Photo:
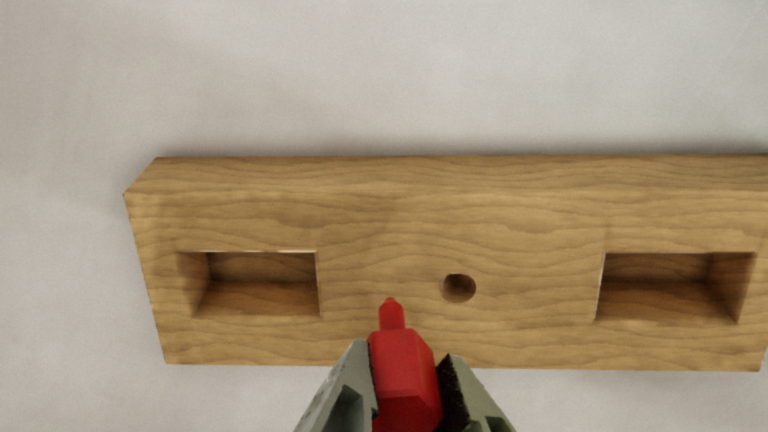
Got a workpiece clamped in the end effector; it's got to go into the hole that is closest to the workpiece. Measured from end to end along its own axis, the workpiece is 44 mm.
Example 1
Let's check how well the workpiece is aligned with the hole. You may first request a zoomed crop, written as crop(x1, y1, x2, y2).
crop(200, 142, 490, 432)
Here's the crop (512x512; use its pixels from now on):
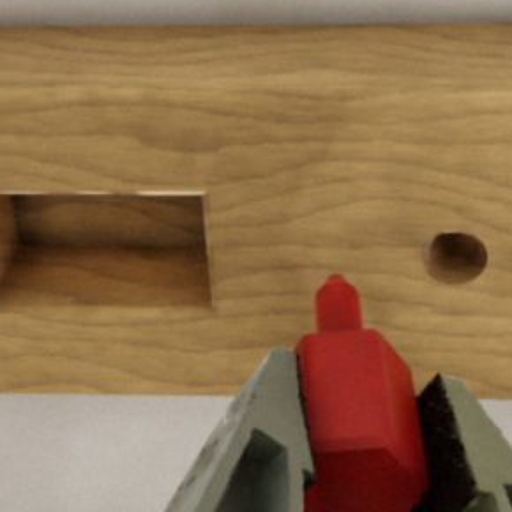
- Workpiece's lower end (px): [335, 281]
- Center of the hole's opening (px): [454, 258]
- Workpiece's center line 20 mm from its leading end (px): [342, 365]
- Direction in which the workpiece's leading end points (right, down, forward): [-0.04, -0.47, 0.88]
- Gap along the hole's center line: 14 mm
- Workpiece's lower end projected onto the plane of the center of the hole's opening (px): [339, 229]
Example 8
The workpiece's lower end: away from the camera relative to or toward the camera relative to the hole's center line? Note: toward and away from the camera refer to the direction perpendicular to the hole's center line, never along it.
Toward
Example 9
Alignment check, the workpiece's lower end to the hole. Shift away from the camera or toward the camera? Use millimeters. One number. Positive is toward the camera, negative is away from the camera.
-6
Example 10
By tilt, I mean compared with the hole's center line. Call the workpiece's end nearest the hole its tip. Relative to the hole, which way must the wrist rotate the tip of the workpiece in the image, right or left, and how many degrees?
Right, 5 degrees
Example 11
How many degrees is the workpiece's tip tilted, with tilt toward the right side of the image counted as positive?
-5°
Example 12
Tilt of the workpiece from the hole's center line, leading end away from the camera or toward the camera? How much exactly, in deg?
0°
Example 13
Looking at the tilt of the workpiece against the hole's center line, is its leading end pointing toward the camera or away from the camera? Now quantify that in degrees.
0°
